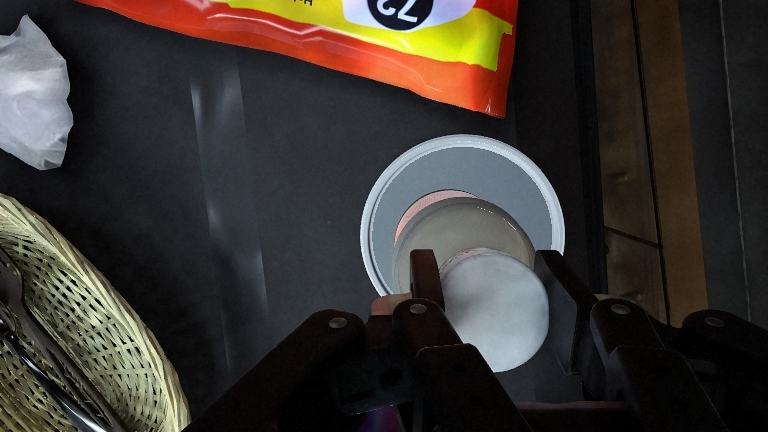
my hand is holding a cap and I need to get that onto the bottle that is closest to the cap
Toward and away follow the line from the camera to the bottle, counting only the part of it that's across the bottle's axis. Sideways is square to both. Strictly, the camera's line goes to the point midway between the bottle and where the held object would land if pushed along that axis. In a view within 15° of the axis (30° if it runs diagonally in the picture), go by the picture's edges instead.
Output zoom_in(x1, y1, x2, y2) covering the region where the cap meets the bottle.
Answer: zoom_in(370, 210, 570, 410)
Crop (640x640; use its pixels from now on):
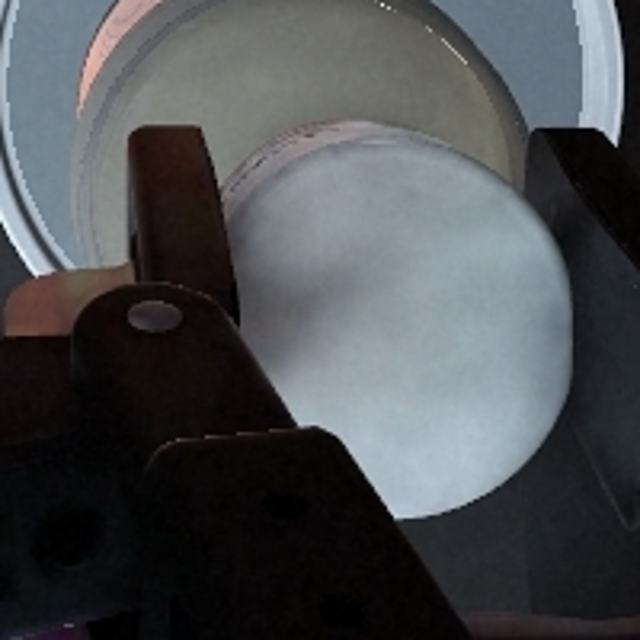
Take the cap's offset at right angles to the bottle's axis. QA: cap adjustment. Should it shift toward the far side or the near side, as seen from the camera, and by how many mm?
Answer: Far side, 2.6 mm
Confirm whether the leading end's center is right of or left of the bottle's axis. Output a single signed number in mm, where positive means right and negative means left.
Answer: 0.0
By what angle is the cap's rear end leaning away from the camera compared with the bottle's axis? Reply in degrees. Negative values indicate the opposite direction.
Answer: -3.6
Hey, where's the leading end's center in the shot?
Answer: (372, 310)
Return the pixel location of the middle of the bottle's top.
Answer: (362, 292)
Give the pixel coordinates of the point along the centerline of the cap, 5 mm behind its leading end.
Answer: (380, 321)
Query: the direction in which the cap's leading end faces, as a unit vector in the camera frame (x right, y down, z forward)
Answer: [0.05, -0.03, 1.00]
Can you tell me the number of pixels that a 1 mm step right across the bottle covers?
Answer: 9.6
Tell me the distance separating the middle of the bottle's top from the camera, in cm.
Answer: 18.2 cm
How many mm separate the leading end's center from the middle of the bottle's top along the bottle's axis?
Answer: 15.1 mm
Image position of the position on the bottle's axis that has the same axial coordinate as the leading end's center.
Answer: (386, 333)
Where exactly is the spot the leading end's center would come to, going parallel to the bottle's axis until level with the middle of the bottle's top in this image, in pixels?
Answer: (349, 270)
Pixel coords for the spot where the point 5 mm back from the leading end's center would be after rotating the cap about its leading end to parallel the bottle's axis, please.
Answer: (381, 325)
